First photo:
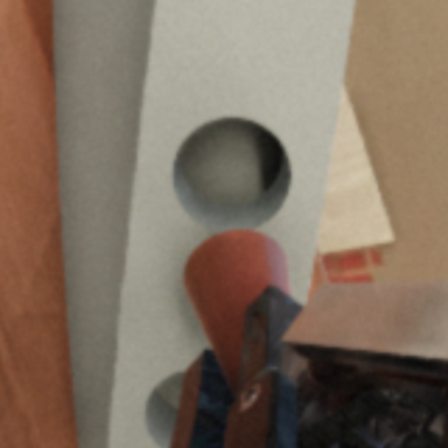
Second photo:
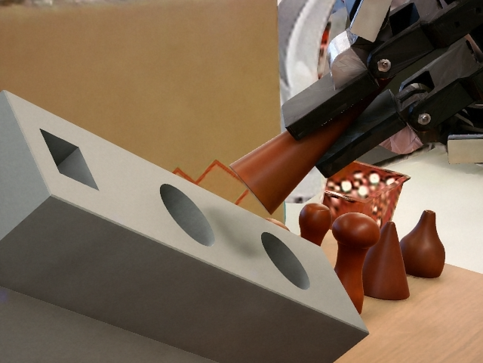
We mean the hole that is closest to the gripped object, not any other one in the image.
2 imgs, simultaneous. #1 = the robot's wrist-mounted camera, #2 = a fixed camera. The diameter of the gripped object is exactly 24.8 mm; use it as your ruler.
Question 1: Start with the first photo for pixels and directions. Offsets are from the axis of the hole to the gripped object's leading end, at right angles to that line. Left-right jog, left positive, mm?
0.8 mm

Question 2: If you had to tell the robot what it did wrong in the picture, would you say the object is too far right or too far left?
I'd say it's too far right.

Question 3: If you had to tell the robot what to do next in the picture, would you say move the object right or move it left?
I'd say move it left.

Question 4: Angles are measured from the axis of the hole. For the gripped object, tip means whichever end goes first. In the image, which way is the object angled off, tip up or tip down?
Tip up

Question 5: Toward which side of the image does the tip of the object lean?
Left

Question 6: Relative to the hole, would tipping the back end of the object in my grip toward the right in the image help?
No

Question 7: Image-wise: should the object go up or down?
Up
